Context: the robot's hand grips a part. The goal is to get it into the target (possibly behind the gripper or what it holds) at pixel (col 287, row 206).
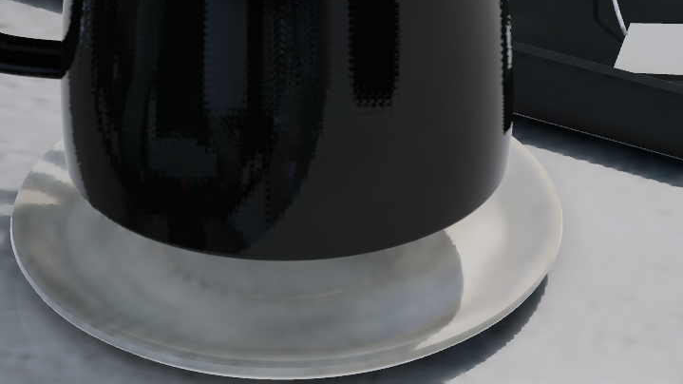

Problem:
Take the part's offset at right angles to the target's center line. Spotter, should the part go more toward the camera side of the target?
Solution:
No
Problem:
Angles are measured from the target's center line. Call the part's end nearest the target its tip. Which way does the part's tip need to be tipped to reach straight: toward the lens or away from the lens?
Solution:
Away from the lens, by 3°.
